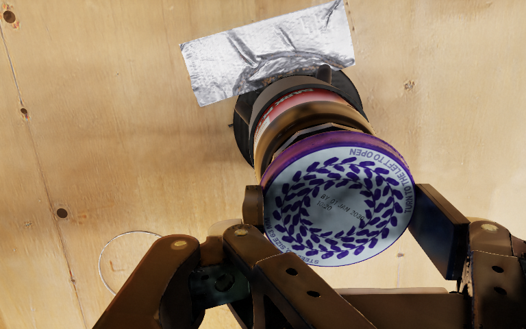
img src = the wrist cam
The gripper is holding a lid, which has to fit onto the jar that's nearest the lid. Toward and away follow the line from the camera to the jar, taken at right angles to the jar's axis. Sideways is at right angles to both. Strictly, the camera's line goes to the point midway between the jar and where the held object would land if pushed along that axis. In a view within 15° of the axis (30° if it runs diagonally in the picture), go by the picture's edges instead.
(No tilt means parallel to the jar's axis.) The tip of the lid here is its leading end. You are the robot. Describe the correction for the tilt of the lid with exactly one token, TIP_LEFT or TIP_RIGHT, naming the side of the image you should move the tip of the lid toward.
TIP_LEFT

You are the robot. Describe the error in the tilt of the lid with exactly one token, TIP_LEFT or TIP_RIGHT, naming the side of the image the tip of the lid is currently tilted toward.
TIP_RIGHT

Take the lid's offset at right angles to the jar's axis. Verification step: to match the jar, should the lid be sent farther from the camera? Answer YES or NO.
YES

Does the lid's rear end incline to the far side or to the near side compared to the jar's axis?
far side
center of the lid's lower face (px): [333, 198]
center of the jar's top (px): [329, 188]
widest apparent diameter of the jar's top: 127 px
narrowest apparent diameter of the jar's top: 114 px
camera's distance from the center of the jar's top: 18.5 cm
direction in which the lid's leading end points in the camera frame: [-0.02, -0.53, 0.85]
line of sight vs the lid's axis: 39°
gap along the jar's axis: 16.4 mm
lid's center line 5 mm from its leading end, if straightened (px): [336, 203]
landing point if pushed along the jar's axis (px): [327, 184]
